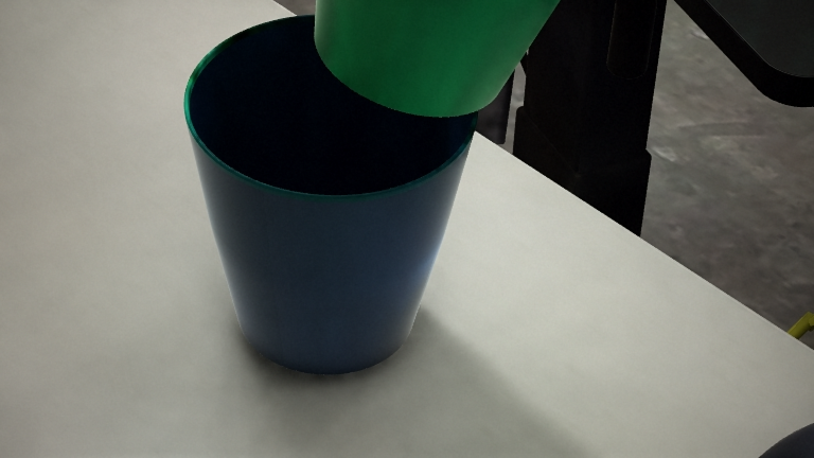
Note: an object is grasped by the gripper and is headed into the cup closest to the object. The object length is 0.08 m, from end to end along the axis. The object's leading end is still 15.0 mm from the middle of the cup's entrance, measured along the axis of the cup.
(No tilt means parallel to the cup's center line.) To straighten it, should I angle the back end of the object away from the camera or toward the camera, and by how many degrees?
Toward the camera, 2.2 degrees

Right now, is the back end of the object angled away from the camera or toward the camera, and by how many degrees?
Away from the camera, 2.2 degrees

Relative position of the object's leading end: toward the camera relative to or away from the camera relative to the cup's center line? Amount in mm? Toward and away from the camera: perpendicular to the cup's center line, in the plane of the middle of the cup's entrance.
Away, 2.2 mm
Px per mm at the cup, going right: 3.7
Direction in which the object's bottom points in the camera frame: [-0.26, 0.74, 0.62]
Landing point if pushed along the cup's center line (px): x=406, y=99

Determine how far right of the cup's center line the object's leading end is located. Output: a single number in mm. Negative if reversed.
20.2

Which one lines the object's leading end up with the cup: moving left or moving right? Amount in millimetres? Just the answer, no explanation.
Left, 20.2 mm
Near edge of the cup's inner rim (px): x=325, y=194
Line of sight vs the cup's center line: 51.4 degrees
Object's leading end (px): x=409, y=55
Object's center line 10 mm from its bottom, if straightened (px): x=410, y=25
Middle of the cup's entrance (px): x=331, y=101

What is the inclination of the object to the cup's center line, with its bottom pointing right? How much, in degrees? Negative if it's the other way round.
-12.1
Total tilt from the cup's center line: 12.3 degrees
